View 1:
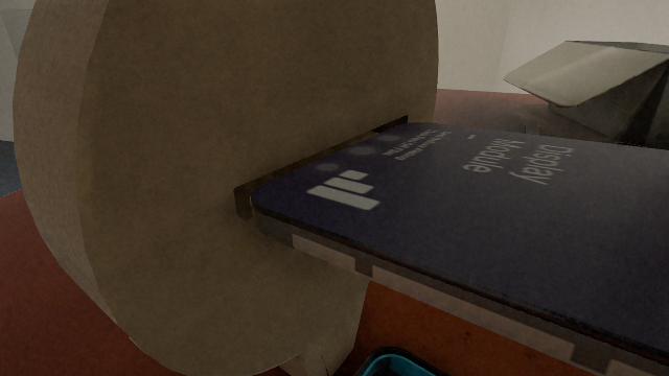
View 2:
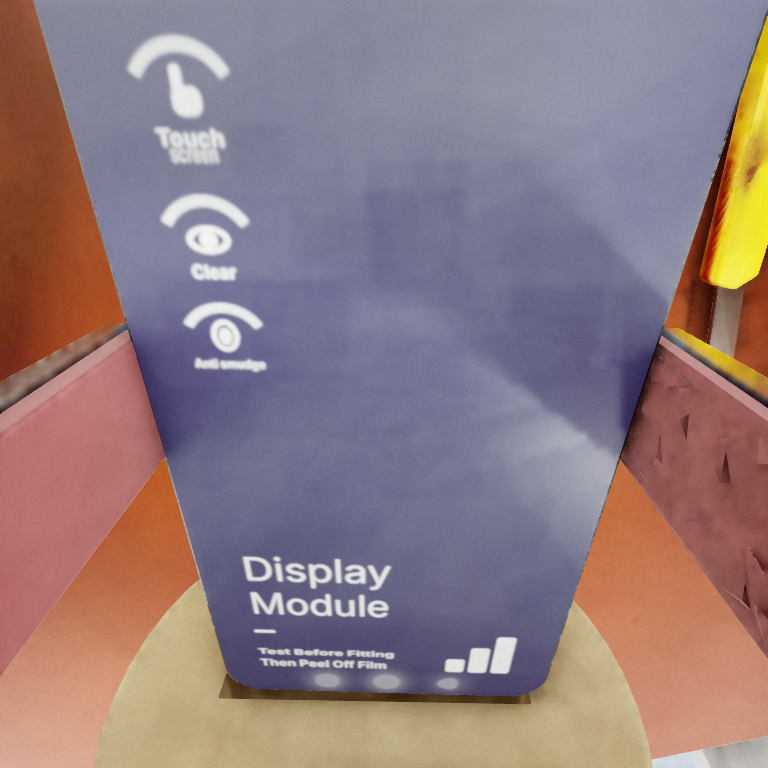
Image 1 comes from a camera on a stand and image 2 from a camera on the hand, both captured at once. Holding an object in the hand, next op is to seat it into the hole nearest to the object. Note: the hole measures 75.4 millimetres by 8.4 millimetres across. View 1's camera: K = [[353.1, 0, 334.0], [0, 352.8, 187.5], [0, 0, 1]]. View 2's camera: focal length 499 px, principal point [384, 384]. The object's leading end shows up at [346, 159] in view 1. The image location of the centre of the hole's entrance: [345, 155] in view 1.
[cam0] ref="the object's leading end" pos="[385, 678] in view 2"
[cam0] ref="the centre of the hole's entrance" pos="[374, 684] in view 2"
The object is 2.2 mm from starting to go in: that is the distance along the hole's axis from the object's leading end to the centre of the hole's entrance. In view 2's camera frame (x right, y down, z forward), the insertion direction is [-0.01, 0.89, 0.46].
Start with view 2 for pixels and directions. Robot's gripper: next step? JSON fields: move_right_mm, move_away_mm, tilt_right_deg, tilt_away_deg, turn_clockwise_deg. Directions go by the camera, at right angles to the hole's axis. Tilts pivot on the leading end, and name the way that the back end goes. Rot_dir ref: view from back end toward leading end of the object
{"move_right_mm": -2.6, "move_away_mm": 0.0, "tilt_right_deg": 0, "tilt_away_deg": 4, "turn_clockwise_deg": 0}

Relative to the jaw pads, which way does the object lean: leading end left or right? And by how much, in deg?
0 degrees

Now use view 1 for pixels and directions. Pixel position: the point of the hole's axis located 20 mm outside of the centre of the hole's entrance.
[411, 174]

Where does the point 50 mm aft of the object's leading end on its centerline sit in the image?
[565, 205]

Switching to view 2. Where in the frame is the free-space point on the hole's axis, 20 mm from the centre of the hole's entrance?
[374, 630]

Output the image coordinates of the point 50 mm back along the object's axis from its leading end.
[388, 539]

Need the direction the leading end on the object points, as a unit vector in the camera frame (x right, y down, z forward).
[-0.01, 0.85, 0.53]

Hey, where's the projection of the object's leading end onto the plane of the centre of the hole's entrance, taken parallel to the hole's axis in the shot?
[385, 684]

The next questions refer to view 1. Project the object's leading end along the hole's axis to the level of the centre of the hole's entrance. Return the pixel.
[339, 157]
